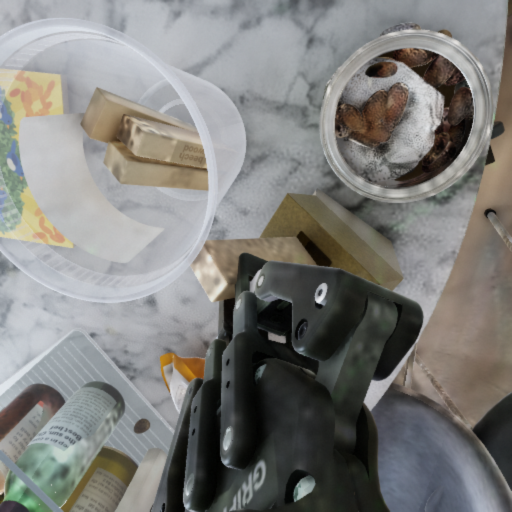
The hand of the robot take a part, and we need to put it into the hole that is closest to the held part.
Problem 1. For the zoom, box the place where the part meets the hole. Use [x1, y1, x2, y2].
[130, 150, 360, 380]
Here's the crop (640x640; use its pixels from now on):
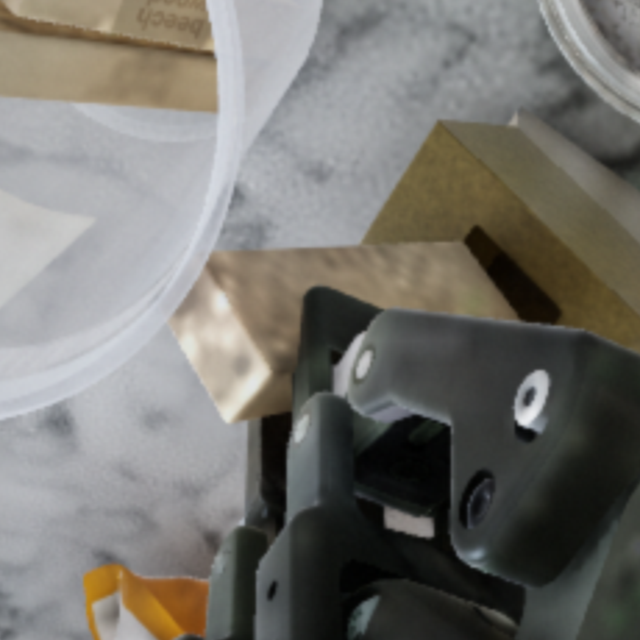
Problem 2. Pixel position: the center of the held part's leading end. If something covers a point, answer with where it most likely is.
(475, 307)
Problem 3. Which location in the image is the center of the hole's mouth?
(496, 297)
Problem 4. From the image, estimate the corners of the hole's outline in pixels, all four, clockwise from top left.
(476, 222), (563, 312), (516, 372), (433, 283)
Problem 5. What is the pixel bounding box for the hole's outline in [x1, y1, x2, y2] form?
[433, 222, 563, 372]
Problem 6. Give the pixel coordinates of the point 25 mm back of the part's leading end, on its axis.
(400, 316)
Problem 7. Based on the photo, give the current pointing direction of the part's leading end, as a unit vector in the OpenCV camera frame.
[0.65, -0.06, 0.76]
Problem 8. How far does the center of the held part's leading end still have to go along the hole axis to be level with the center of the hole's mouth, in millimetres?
4.7 mm
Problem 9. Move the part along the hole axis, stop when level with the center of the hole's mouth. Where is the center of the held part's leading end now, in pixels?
(488, 306)
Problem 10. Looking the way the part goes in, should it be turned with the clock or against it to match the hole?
Against it
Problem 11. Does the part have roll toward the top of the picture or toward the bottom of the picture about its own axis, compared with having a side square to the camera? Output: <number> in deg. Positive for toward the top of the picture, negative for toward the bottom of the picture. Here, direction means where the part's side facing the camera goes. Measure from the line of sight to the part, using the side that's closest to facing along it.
34.5
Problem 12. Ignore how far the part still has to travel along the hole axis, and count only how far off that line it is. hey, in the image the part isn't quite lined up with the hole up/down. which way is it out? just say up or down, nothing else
down
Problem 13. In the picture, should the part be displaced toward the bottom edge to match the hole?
No
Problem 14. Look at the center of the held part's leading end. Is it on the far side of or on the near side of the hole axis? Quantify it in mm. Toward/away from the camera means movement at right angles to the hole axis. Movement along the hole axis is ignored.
2.2 mm to the far side
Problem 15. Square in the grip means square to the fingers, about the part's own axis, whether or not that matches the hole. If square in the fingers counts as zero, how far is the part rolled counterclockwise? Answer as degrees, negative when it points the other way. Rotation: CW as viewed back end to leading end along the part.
-9.0
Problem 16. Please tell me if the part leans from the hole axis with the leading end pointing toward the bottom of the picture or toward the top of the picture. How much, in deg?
0.0 deg
